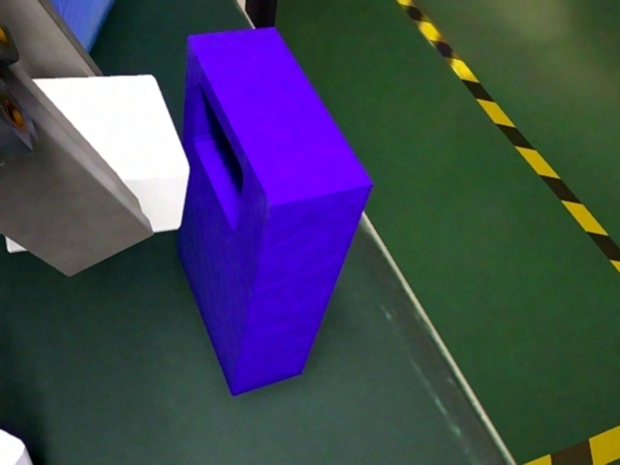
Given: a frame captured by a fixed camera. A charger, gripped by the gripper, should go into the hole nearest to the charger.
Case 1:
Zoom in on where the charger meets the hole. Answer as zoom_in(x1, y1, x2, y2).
zoom_in(0, 30, 320, 350)
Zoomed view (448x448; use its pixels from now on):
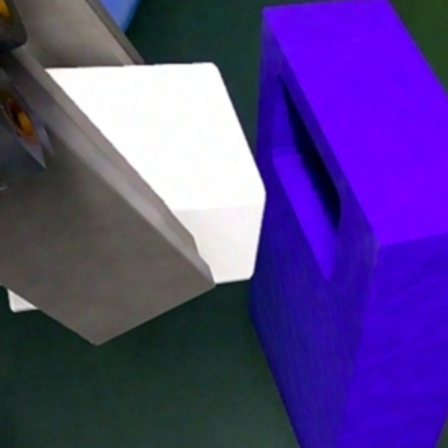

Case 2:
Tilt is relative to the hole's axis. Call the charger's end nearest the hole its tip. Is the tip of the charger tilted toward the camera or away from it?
away

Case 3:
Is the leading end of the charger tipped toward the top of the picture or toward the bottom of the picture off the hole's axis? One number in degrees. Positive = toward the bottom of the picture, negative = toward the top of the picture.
4.4

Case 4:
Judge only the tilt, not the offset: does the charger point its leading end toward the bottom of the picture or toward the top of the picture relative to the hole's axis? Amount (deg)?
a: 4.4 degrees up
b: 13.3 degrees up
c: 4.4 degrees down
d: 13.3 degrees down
c

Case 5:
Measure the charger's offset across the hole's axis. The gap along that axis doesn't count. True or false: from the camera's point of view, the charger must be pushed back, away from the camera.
True

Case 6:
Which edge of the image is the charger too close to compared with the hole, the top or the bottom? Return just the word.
top

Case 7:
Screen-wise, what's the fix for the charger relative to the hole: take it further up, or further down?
Take it further down on the screen.

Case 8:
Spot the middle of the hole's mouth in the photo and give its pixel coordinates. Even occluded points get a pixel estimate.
(303, 177)

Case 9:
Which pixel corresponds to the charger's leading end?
(234, 170)

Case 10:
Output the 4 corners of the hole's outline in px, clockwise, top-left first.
(277, 67), (342, 201), (329, 288), (271, 158)

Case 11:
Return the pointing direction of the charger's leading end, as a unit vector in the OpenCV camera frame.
[0.89, -0.14, 0.43]

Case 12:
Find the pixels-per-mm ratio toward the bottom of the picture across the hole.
5.0

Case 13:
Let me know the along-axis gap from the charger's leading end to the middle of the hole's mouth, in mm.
14

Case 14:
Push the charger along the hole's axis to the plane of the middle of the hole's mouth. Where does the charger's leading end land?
(303, 158)

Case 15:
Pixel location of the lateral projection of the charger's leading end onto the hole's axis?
(235, 189)
